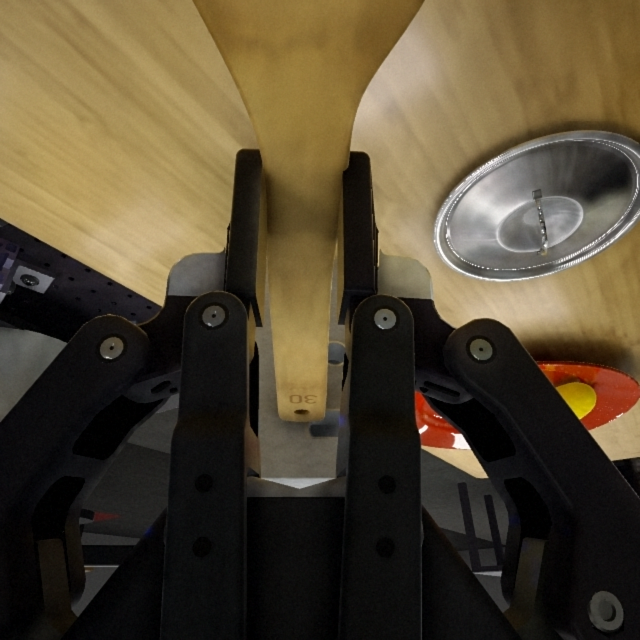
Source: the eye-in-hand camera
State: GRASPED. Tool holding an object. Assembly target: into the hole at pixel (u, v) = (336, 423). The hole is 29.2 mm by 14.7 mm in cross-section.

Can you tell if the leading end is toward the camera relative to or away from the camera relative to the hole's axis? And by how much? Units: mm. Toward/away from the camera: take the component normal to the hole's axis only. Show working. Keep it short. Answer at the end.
Leading end at [302, 414], hole at [336, 423]
Gap along the axis ≈ 0.7 mm
Pushed straight in, it lands at [302, 415]
Its miss has a component of 6.0 px away from the camera
Scale that way ≈ 1.77 px/mm
Offset = 6.0 / 1.77 = 3.4 mm
Answer: away, 3.4 mm
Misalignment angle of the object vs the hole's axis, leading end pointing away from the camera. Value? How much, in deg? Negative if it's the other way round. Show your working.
If it were straight, the object would be seen about 20° from end-on
It's seen about 21° from end-on
Its back end leans 21 - 20 = 1° away from the camera, so its leading end points toward the camera
Answer: -1
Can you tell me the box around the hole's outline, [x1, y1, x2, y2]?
[309, 410, 363, 437]
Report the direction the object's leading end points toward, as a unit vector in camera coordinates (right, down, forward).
[-0.03, 0.54, 0.84]
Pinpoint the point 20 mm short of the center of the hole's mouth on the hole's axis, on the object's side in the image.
[338, 410]
